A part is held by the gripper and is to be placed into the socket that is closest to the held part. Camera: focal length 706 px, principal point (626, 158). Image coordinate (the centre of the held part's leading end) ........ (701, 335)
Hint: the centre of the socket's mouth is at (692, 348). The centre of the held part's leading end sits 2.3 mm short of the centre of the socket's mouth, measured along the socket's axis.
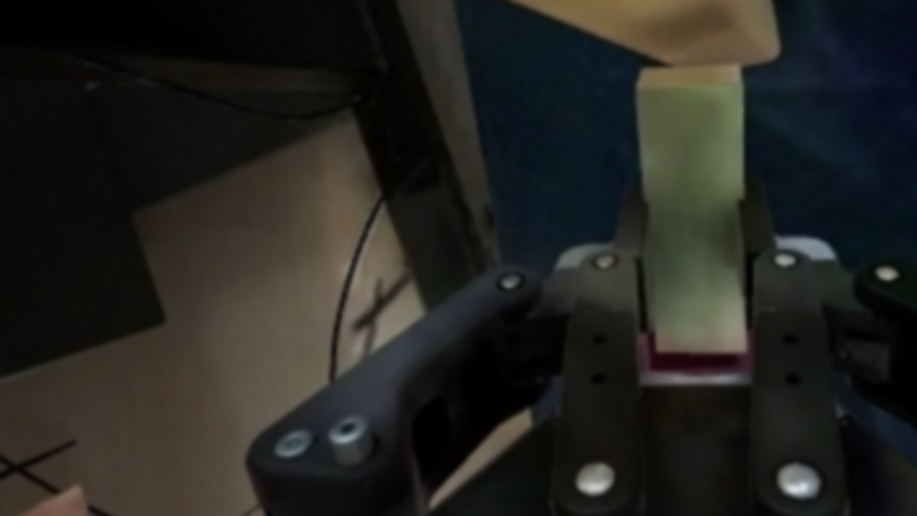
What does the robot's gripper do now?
Twist the part 5° counterclockwise, as seen from its rear end. Move the part 2.8 mm left and 2.7 mm towards the camera. Then slide it straight in.
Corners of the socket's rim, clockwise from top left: (647, 332), (733, 327), (741, 366), (648, 371)
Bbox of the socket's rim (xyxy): [647, 327, 741, 371]
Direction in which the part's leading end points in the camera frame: [0.08, 0.91, 0.41]
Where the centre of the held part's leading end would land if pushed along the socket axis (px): (702, 342)
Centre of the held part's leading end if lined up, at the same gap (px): (692, 342)
